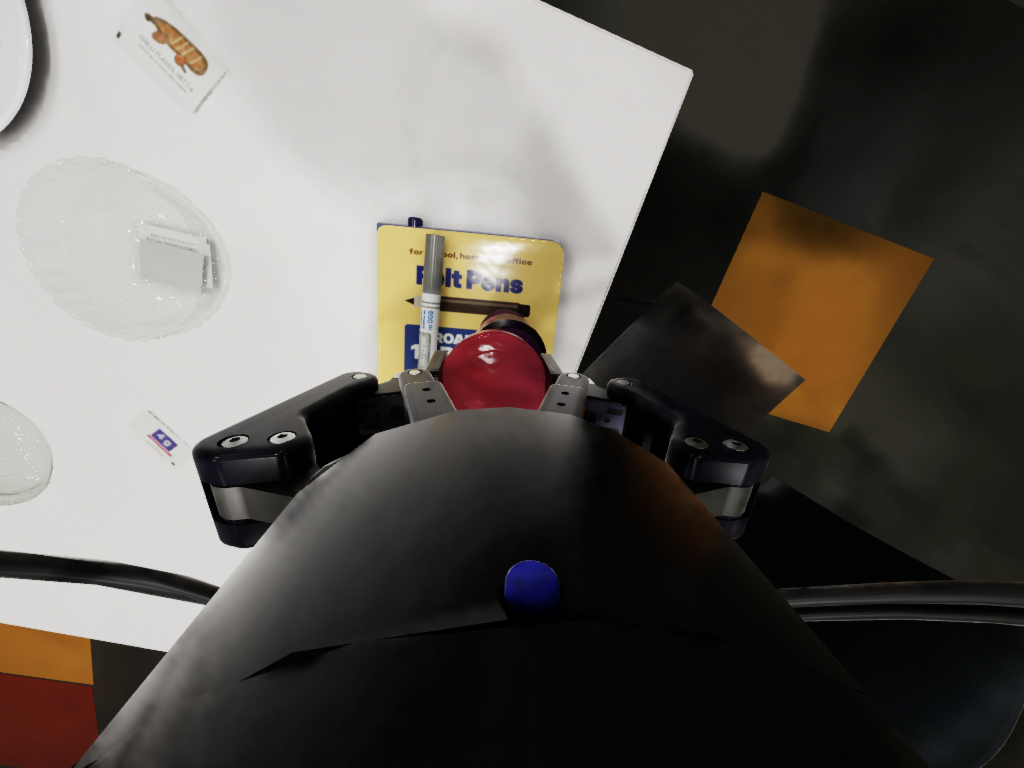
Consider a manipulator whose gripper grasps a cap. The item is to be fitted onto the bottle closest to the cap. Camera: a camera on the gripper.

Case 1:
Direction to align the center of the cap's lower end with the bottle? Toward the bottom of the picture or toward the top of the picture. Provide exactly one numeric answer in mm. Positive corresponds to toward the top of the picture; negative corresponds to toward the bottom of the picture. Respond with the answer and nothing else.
0.5

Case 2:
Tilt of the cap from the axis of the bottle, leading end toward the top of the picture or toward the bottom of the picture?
down

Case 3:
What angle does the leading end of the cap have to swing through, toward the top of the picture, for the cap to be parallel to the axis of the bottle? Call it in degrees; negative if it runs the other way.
5.1
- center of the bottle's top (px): (508, 362)
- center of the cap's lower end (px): (493, 378)
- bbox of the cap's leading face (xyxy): [444, 329, 541, 424]
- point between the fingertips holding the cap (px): (493, 369)
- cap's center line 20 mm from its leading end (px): (493, 386)
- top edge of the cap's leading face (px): (492, 329)
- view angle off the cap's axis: 10.5°
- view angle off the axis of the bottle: 13.2°
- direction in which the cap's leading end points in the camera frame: [-0.06, -0.20, 0.98]
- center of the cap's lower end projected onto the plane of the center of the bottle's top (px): (493, 363)
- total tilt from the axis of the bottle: 5.2°
